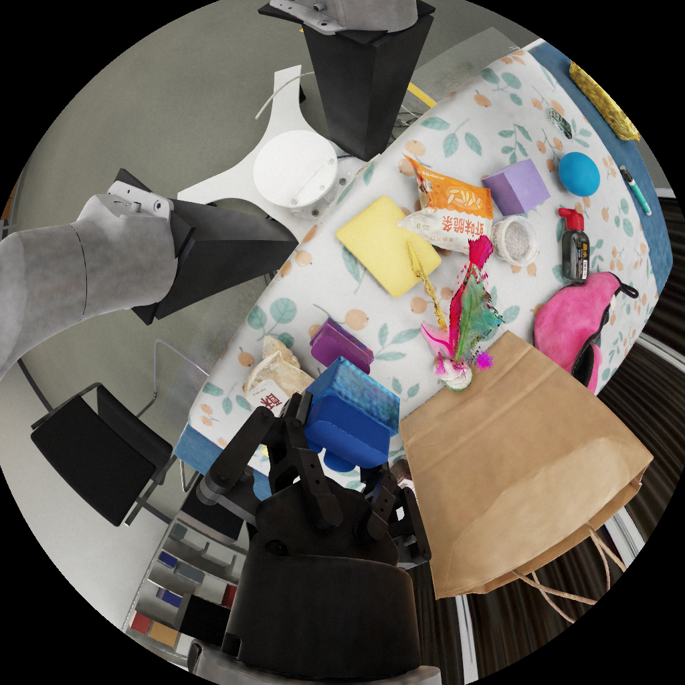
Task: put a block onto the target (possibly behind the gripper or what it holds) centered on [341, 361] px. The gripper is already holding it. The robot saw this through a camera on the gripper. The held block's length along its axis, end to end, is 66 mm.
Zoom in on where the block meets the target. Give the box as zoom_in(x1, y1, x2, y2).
zoom_in(250, 320, 460, 530)
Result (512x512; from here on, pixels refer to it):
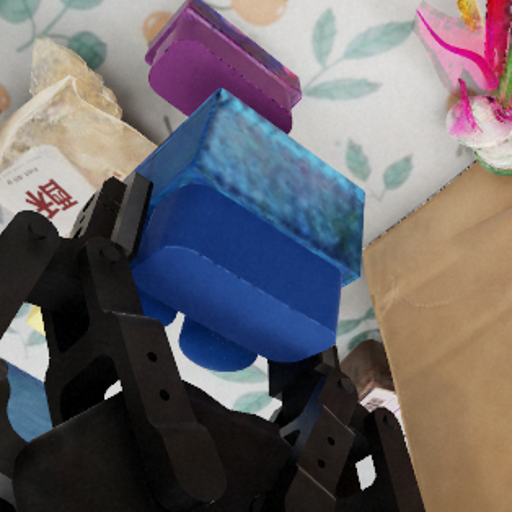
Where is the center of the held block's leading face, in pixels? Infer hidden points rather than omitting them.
[239, 188]
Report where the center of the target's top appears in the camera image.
[221, 102]
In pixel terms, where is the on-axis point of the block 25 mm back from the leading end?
[224, 243]
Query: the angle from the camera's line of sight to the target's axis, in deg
26.5
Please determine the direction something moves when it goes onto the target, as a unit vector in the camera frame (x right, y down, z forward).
[0.04, -0.37, 0.93]
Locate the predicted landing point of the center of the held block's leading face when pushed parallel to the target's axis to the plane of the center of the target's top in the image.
[240, 139]
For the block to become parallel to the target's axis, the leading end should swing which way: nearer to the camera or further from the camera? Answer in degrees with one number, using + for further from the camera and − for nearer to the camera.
+12.5
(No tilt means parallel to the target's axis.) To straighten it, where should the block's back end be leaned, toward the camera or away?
It should be leaned toward the camera.
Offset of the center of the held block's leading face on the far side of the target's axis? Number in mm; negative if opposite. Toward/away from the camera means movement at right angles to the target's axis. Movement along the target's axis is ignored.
+16.0
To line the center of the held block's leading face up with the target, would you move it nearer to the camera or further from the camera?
Nearer
